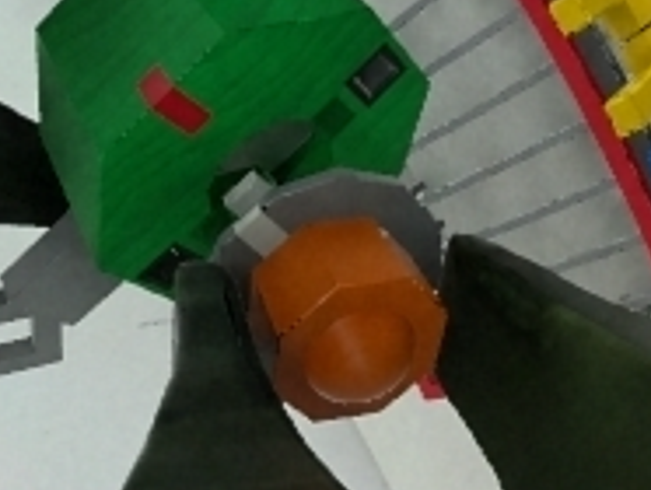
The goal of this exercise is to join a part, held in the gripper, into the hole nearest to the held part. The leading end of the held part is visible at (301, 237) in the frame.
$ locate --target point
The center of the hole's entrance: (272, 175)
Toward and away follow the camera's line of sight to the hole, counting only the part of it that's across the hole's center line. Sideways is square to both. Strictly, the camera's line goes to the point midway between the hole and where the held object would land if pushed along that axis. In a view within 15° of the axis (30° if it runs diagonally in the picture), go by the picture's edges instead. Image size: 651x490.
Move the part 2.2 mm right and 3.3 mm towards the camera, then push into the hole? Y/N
No. Tilt the part's back end 4 degrees right and 20 degrees away from the camera, pivoting on its leading end. Then make that move, and guide it straight in.
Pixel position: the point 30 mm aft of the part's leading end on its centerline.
(357, 346)
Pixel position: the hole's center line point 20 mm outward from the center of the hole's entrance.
(327, 252)
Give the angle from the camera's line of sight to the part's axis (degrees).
37 degrees
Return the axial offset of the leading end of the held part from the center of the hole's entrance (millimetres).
12.4 mm
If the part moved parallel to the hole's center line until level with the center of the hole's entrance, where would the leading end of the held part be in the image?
(268, 191)
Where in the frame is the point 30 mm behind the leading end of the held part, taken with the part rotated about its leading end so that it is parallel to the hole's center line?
(390, 369)
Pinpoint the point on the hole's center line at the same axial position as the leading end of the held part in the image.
(305, 221)
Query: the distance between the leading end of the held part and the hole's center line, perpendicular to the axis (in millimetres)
4.0 mm
